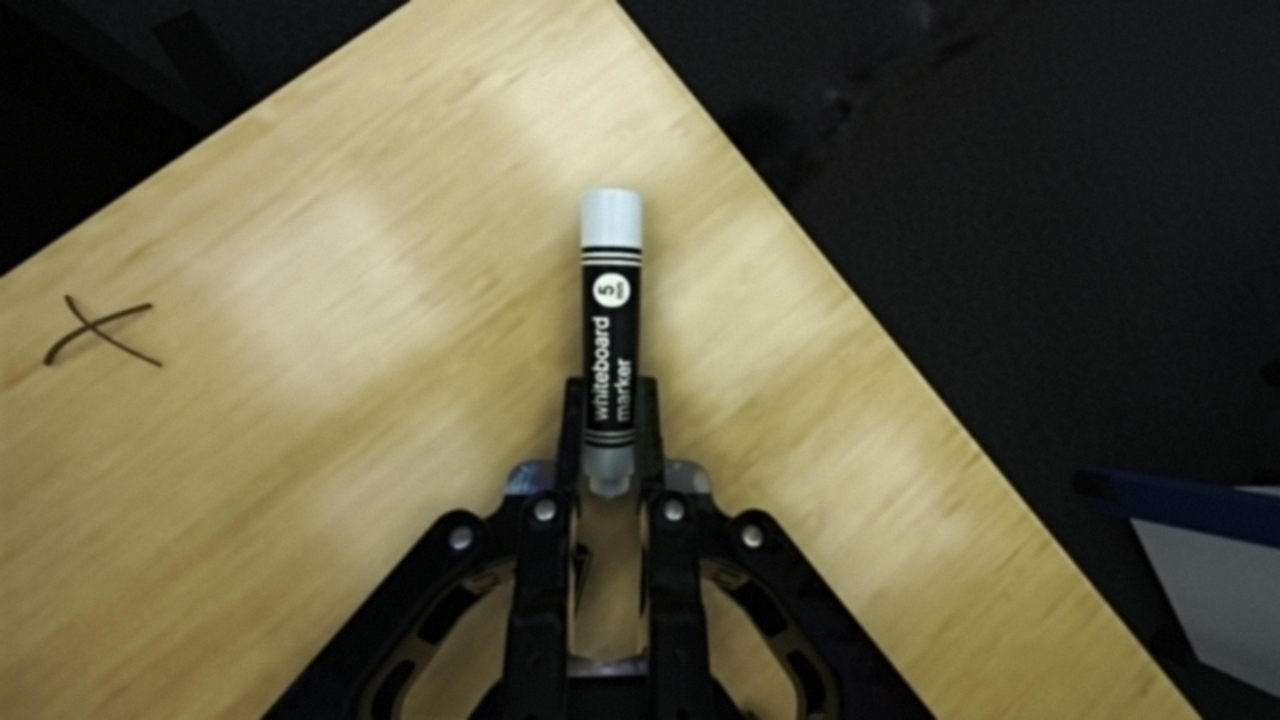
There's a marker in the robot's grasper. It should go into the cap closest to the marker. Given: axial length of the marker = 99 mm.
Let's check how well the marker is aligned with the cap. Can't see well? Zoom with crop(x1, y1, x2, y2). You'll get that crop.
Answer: crop(460, 380, 710, 630)
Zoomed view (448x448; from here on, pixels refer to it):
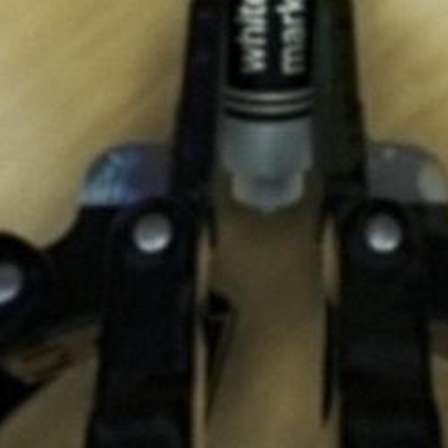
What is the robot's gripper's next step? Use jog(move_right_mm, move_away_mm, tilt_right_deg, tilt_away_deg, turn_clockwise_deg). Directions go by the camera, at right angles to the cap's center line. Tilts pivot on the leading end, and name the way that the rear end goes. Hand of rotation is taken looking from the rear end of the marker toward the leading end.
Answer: jog(-8.8, -1.1, 14, 13, 0)
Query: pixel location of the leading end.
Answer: x=267, y=213
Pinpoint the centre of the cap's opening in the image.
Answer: x=196, y=300
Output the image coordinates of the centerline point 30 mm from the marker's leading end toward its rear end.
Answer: x=269, y=59
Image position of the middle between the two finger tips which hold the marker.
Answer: x=270, y=23
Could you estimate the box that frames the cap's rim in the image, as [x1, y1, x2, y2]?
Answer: [160, 285, 231, 316]
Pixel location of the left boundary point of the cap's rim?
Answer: x=161, y=291
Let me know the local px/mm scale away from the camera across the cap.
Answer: 2.0
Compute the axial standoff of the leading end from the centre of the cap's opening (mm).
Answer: 18.4 mm
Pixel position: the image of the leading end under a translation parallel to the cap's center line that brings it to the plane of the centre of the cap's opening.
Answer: x=242, y=309
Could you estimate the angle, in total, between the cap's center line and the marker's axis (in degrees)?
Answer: 19°
